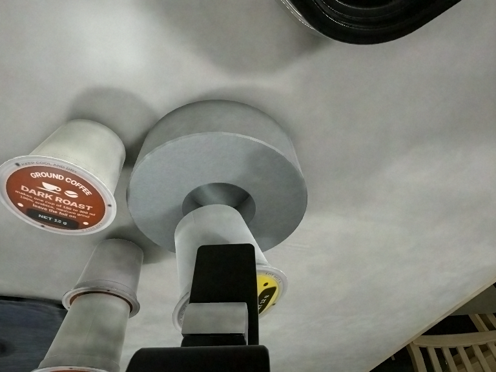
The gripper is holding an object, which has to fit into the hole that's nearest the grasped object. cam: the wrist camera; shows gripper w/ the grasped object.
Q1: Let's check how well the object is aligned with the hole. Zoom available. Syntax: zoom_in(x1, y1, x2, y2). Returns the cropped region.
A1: zoom_in(140, 130, 290, 280)
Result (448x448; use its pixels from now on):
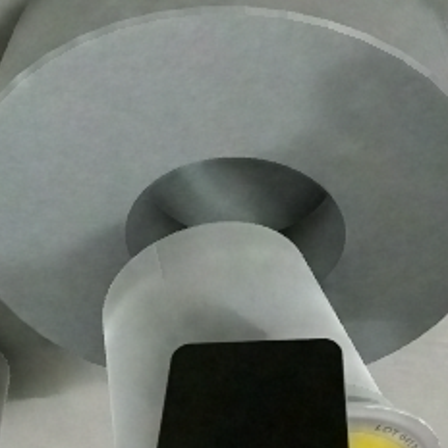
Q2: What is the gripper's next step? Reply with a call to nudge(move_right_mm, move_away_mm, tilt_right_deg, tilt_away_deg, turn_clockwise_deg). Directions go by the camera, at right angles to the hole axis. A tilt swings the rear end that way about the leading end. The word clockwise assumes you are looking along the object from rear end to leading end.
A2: nudge(4.9, -4.4, -16, 3, 0)
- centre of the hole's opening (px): [236, 239]
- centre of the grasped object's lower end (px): [207, 296]
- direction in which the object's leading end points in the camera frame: [-0.33, -0.61, 0.72]
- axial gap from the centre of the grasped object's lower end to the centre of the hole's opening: 10 mm
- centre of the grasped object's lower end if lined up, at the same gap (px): [235, 280]
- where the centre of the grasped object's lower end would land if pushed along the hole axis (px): [209, 255]
